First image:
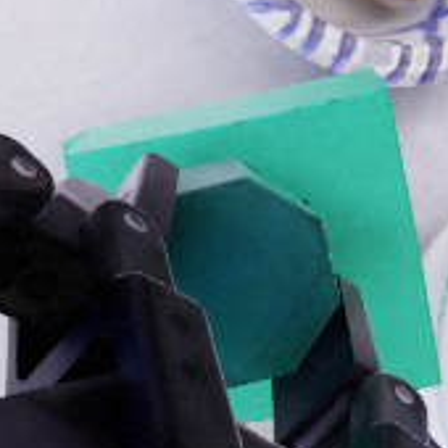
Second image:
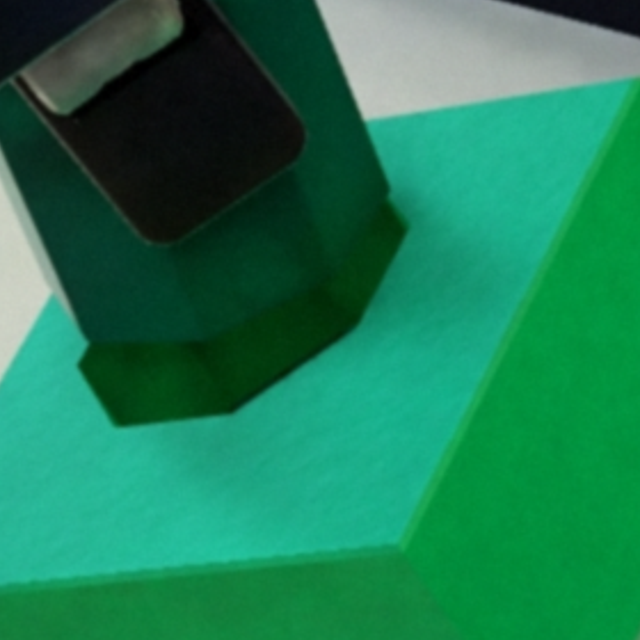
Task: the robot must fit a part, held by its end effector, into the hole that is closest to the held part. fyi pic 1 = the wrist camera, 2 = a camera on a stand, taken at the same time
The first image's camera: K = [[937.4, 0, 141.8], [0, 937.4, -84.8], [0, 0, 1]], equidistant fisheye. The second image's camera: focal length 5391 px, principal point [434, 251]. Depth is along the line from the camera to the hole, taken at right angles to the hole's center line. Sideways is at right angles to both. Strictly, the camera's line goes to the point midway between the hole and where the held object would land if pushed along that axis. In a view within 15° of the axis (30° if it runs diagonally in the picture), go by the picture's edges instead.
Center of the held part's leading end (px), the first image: [216, 248]
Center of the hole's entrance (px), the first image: [227, 253]
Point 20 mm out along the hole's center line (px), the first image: [222, 283]
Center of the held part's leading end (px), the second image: [218, 238]
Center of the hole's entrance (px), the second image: [242, 296]
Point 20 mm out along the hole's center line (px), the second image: [155, 169]
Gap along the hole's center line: 6 mm
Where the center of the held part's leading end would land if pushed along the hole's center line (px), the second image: [244, 276]
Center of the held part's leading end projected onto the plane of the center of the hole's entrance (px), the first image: [218, 240]

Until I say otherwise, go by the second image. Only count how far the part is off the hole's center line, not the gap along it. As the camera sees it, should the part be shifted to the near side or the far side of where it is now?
the near side

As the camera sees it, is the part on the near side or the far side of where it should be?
the far side

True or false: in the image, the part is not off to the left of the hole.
True

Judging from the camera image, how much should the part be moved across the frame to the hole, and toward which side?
2 mm toward the left

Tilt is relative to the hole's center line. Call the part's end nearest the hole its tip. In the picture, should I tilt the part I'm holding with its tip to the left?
No
